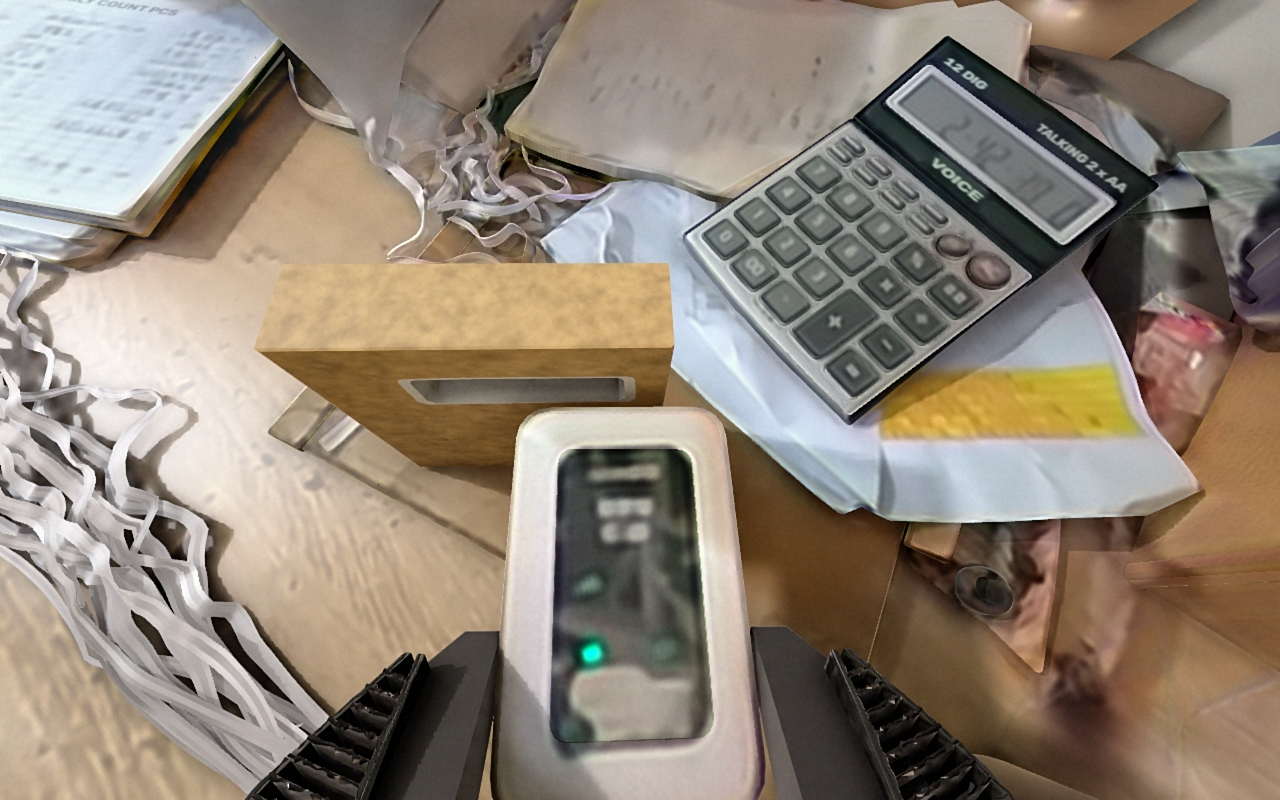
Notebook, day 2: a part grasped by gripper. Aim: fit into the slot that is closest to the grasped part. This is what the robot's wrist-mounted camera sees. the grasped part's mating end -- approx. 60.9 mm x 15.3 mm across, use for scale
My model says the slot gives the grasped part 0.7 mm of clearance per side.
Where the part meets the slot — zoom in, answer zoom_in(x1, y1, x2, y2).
zoom_in(320, 90, 1030, 800)
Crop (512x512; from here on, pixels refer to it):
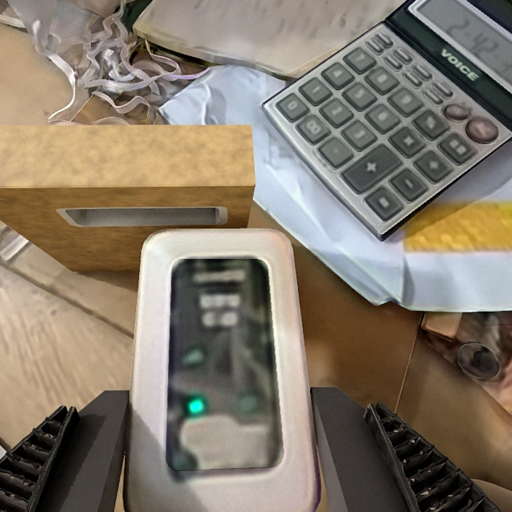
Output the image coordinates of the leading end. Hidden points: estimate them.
(217, 232)
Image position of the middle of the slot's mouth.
(146, 216)
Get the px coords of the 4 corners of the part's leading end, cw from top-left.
(154, 227), (278, 225), (273, 237), (159, 239)
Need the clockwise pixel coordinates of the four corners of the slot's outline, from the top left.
(62, 209), (220, 207), (220, 223), (78, 226)
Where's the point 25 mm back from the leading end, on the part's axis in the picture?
(218, 291)
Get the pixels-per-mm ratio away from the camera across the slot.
1.0
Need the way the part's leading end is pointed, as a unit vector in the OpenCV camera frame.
[-0.03, -0.92, 0.38]
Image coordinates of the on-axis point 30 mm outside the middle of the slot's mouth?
(140, 287)
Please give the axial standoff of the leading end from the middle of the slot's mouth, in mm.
6.2
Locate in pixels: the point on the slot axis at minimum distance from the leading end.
(145, 230)
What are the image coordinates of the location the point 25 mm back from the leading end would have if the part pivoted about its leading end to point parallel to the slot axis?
(218, 290)
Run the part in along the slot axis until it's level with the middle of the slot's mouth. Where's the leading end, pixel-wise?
(217, 219)
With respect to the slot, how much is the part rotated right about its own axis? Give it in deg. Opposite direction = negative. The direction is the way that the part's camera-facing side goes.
0
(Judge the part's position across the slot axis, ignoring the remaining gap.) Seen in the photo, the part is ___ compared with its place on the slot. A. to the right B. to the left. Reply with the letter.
A
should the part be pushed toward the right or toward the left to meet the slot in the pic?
toward the left
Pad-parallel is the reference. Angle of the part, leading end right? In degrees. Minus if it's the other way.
-1
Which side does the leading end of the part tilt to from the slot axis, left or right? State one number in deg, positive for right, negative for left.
0
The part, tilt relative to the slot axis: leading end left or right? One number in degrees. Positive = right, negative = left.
0
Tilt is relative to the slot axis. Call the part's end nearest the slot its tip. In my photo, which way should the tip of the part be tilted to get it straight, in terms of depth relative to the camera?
Away from the camera
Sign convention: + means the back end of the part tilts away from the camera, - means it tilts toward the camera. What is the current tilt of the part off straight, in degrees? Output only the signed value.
+2
